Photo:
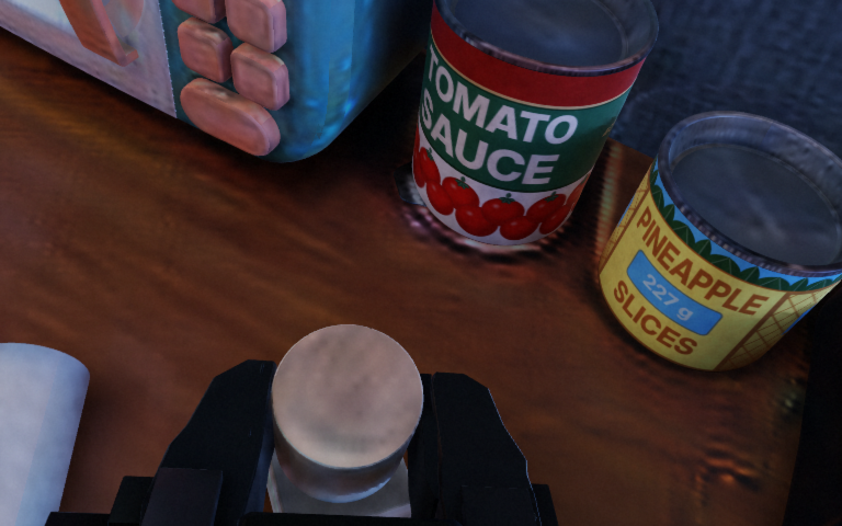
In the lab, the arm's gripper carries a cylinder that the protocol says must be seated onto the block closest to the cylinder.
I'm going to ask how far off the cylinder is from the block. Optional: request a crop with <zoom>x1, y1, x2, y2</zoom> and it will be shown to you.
<zoom>220, 236, 510, 526</zoom>
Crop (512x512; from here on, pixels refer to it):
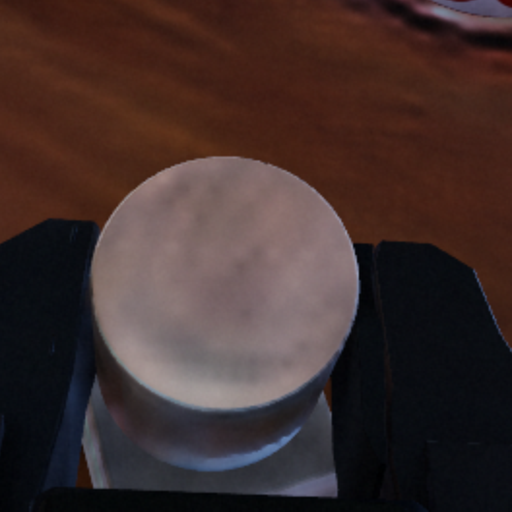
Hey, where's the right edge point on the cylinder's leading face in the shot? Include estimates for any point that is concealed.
[326, 365]
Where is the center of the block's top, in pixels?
[208, 399]
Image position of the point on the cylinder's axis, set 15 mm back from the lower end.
[219, 318]
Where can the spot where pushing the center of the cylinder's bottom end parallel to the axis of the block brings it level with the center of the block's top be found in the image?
[209, 385]
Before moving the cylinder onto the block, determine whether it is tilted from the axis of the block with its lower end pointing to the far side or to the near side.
Far side
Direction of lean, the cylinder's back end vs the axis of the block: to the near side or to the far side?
Near side
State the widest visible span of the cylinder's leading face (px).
230
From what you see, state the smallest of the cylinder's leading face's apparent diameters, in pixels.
224
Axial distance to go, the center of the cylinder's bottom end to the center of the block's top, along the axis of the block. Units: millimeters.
10.8 mm
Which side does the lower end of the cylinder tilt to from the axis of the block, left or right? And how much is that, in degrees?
1.3° left
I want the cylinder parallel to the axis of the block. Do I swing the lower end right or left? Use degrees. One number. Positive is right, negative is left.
1.3
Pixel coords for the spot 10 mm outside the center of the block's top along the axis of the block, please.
[211, 371]
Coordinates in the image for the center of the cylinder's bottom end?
[212, 354]
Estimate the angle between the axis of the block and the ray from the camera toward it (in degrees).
20.4
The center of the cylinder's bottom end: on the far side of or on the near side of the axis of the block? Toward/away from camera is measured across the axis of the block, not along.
Far side
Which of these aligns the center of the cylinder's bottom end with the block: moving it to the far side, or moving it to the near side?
Near side
